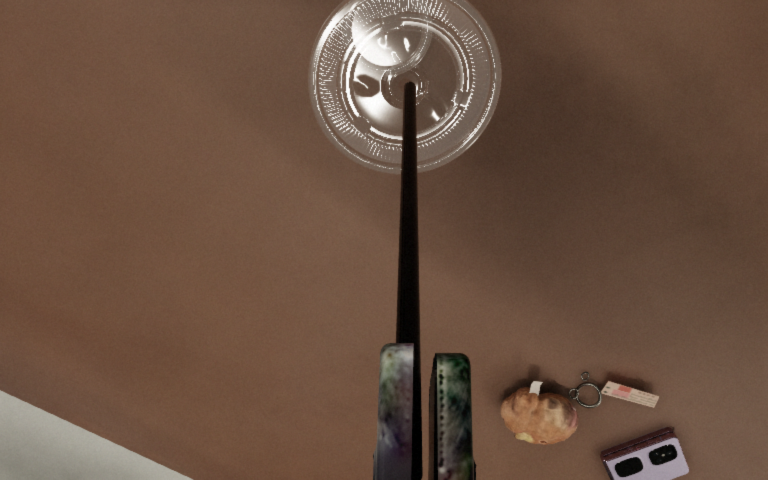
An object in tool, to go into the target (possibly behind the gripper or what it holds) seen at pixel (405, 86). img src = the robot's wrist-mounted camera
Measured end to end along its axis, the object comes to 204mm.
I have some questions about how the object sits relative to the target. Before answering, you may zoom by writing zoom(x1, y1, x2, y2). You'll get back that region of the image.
zoom(250, 0, 550, 300)
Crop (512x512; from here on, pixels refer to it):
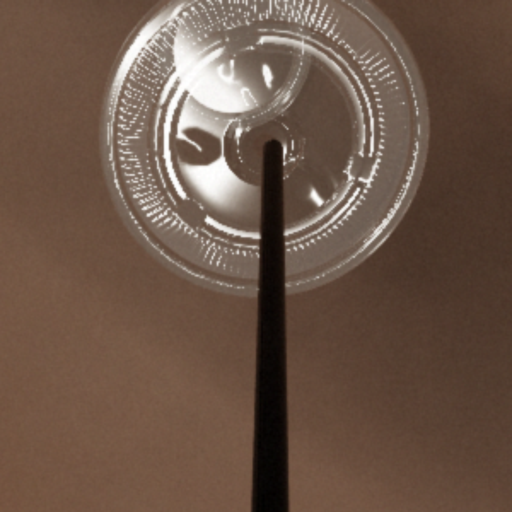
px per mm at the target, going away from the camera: 3.2
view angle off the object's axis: 20°
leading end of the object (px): (272, 149)
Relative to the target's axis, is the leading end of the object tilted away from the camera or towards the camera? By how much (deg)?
towards, 2°
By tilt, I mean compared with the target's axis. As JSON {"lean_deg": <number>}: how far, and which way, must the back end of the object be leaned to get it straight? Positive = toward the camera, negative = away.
{"lean_deg": 2}
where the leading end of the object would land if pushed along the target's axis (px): (263, 123)
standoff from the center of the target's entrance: 26 mm
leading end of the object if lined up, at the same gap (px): (274, 174)
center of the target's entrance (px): (265, 147)
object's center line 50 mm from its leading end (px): (272, 224)
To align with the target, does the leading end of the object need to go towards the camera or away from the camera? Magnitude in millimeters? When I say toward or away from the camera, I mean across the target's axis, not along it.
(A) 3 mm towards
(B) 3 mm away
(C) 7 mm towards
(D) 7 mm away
D
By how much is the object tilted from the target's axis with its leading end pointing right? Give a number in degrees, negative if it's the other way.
7
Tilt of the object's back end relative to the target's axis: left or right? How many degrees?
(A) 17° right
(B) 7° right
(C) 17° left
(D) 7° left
D
